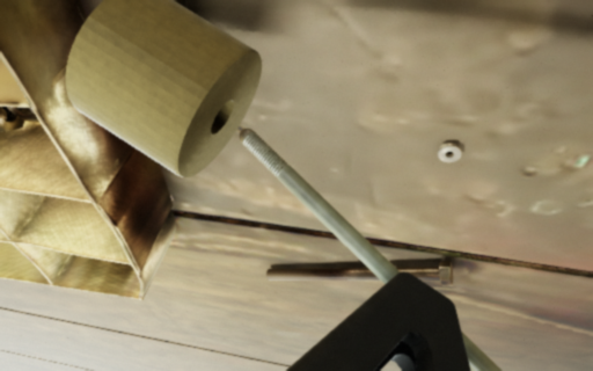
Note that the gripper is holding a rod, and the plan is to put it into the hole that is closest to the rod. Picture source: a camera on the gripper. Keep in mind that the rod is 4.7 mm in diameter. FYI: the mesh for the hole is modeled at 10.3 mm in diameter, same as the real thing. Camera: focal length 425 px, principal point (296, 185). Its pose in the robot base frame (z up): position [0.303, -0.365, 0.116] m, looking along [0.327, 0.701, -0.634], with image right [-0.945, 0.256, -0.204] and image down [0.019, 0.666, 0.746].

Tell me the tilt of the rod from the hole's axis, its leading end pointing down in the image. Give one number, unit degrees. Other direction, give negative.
-11.3
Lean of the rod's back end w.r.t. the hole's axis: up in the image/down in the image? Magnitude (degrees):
Down, 11.3°
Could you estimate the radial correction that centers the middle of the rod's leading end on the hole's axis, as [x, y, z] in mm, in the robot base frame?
[-1.2, -3.0, 2.2]
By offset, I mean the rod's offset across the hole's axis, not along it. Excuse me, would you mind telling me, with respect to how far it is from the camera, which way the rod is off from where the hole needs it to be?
Too far from the camera
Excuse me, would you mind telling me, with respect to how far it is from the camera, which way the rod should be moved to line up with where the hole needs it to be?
Nearer the camera
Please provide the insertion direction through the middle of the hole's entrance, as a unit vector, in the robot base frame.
[0.81, -0.52, -0.27]
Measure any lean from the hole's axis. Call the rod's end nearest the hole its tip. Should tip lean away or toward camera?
toward
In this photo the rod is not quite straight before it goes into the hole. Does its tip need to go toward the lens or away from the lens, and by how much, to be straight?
Toward the lens, 9.2°
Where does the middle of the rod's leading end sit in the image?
(242, 131)
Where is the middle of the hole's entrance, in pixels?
(222, 117)
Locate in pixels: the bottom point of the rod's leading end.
(237, 137)
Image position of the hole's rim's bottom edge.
(212, 134)
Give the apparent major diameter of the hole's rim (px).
39 px
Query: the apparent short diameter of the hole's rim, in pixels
12 px
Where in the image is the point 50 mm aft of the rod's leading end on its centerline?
(380, 266)
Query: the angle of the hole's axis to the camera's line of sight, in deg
72.8°
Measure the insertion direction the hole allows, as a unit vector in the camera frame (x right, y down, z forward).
[-0.84, -0.53, 0.07]
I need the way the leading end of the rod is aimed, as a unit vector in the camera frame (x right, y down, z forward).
[-0.70, -0.68, 0.22]
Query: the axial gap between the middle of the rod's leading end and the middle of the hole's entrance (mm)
5.5 mm
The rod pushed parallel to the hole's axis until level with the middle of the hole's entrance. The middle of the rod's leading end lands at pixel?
(225, 121)
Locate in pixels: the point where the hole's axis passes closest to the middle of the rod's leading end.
(240, 128)
